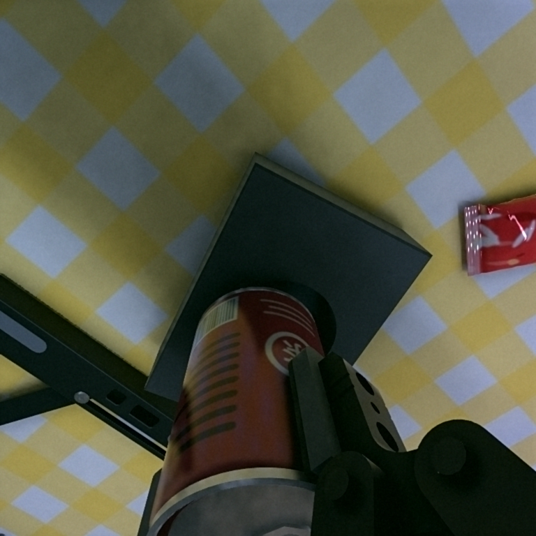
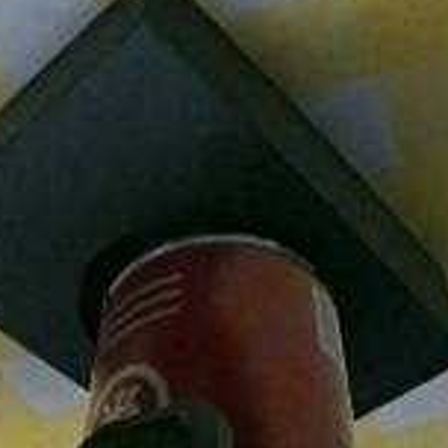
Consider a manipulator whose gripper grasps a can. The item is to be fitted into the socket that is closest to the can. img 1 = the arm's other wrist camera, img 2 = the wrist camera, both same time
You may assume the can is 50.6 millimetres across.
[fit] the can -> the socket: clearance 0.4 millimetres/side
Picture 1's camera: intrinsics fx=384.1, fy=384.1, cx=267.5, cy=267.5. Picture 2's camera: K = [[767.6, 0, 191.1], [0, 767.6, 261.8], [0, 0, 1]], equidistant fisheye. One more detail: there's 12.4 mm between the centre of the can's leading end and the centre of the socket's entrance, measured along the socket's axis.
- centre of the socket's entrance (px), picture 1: [280, 332]
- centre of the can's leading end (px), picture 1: [257, 339]
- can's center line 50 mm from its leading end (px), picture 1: [258, 433]
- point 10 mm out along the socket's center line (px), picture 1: [281, 344]
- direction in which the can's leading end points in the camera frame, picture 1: [-0.04, -0.39, 0.92]
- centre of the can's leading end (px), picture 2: [219, 322]
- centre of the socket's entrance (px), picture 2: [185, 311]
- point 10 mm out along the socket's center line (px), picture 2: [183, 341]
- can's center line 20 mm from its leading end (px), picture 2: [219, 392]
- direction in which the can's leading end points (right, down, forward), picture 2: [0.03, -0.64, 0.77]
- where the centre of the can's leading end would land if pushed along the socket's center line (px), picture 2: [219, 285]
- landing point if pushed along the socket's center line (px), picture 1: [256, 323]
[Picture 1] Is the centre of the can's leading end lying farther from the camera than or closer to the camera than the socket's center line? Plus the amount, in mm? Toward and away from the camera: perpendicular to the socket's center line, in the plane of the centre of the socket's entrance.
closer, 5 mm
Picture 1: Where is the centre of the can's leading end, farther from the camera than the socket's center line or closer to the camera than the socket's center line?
closer
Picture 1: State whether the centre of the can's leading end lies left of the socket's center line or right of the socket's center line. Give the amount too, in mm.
left, 10 mm
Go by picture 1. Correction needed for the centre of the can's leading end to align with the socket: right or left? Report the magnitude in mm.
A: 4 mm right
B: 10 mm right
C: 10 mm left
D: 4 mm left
B
